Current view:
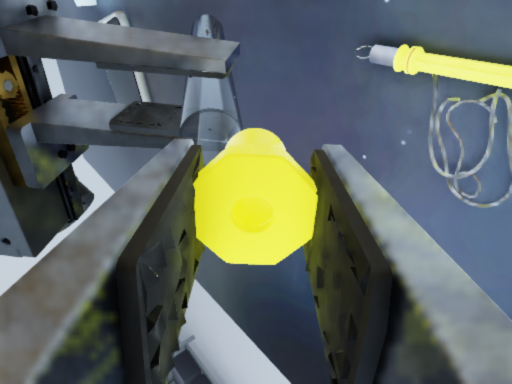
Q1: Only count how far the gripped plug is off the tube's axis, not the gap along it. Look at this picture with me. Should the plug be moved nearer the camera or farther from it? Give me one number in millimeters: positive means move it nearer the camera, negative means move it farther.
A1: -1 mm

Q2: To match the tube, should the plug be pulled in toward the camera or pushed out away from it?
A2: Pushed out

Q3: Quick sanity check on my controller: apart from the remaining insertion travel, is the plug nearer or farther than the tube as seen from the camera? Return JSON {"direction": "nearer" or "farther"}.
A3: {"direction": "nearer"}

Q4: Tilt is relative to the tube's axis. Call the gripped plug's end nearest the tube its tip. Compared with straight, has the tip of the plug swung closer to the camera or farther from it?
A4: farther

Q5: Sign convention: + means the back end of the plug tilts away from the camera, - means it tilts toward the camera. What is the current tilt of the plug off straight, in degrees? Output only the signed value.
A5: -9

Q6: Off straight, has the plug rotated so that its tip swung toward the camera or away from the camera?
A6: Away from the camera

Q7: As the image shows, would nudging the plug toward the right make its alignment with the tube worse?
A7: Yes

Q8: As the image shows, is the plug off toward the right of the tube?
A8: Yes

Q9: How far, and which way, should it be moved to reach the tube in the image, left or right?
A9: 11 mm left

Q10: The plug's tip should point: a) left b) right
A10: a

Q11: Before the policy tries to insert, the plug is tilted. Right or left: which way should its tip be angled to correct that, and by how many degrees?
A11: Left, 7 degrees

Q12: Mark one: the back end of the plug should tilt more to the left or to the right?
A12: right
